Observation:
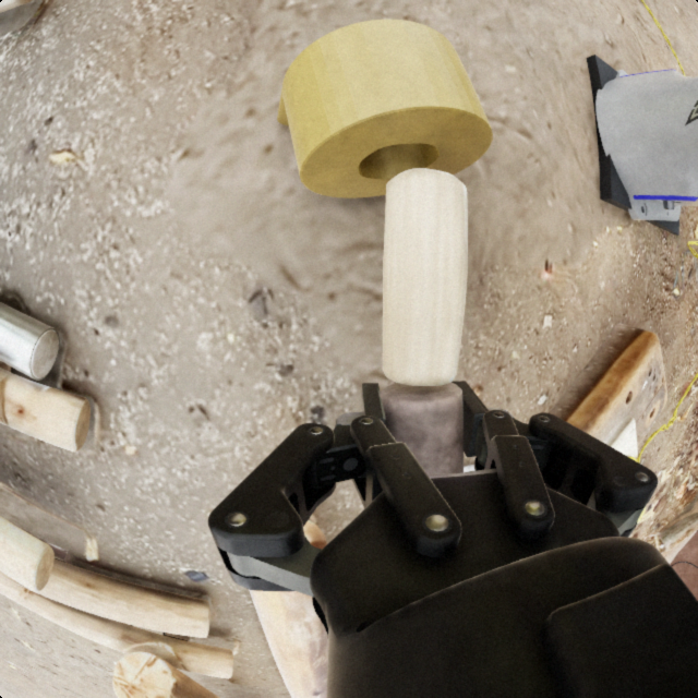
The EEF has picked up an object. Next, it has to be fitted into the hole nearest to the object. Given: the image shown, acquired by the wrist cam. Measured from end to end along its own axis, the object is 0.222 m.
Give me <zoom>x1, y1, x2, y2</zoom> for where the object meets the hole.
<zoom>250, 70, 650, 470</zoom>
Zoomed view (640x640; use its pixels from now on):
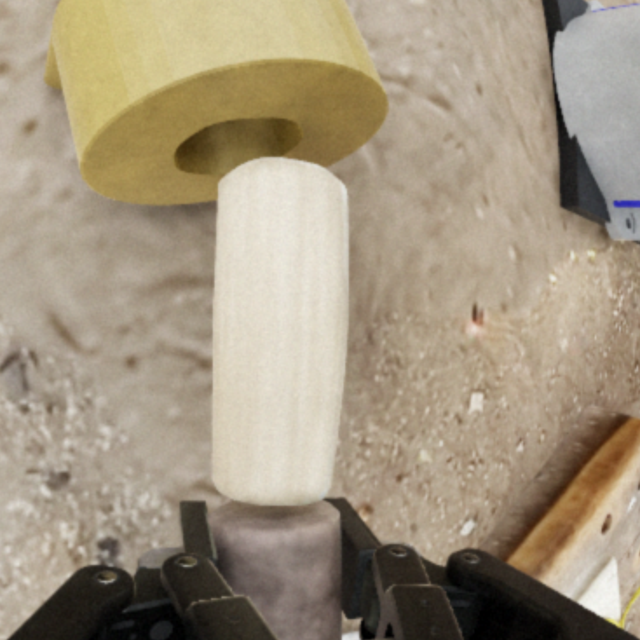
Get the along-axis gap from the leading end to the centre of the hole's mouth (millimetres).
13.4 mm
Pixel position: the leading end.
(277, 175)
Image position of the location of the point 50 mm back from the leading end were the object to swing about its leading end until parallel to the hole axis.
(320, 341)
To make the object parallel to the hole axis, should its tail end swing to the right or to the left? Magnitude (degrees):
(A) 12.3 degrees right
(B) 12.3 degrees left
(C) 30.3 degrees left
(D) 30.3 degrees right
A
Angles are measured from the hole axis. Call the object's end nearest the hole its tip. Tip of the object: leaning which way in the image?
Right
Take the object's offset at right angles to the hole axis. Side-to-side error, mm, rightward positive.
9.0 mm
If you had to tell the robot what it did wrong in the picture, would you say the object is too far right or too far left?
I'd say it's too far right.
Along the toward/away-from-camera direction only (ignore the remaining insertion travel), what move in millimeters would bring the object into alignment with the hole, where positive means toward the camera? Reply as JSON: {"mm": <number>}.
{"mm": -3.2}
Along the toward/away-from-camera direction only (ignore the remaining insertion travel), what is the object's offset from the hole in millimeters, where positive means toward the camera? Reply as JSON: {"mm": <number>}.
{"mm": 3.2}
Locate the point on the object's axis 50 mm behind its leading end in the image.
(283, 344)
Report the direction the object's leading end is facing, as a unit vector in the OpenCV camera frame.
[0.00, -0.99, -0.11]
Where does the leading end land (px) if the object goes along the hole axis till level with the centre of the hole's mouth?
(265, 136)
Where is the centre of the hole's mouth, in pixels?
(237, 147)
